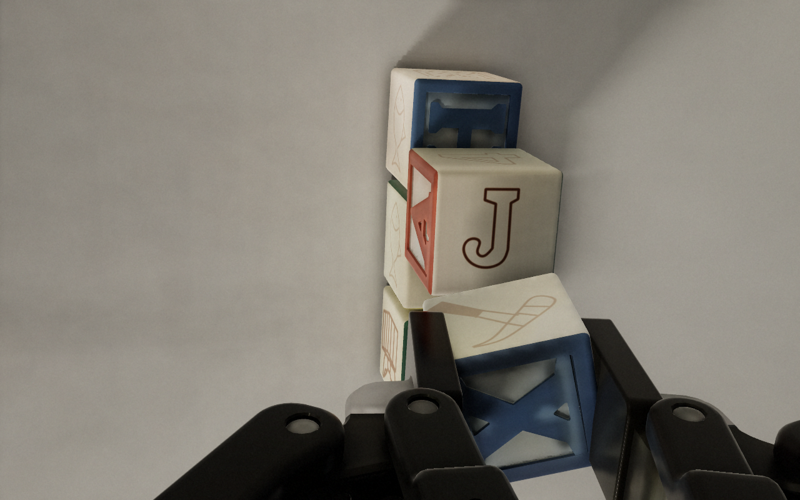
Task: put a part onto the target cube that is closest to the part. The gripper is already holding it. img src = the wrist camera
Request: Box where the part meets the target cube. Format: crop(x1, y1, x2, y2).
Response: crop(300, 170, 630, 500)
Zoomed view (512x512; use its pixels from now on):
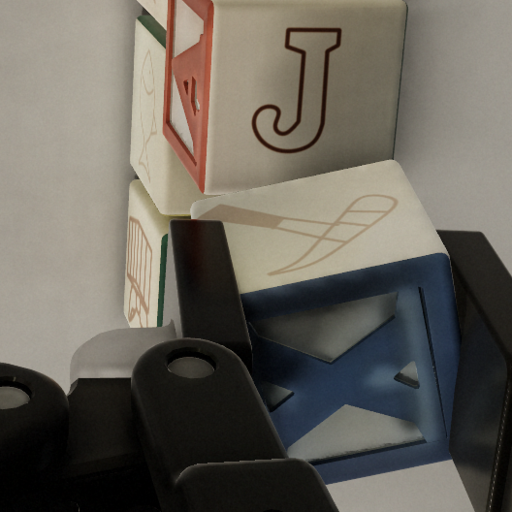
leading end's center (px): (310, 268)
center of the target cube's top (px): (243, 175)
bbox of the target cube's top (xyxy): [160, 130, 327, 220]
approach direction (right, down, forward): [-0.20, -0.29, 0.93]
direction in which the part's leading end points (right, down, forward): [-0.04, -0.35, 0.94]
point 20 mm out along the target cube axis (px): (276, 216)
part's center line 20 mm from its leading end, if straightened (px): (359, 331)
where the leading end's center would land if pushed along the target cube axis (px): (228, 166)
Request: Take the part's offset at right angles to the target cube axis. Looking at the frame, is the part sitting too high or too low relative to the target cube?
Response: Too high
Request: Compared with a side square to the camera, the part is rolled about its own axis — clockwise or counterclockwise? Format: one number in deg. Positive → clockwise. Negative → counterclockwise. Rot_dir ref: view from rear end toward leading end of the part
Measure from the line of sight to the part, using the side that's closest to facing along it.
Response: 6
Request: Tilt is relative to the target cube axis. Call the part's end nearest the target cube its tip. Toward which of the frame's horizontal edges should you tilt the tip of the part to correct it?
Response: Toward the bottom edge
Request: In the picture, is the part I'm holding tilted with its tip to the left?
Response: No
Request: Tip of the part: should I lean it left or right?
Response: Left.
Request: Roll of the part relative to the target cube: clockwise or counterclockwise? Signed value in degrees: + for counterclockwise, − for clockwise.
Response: 15
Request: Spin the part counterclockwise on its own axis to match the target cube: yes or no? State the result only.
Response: no
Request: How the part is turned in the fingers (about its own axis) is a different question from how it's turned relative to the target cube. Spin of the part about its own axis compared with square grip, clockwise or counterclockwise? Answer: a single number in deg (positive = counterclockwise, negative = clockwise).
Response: 15
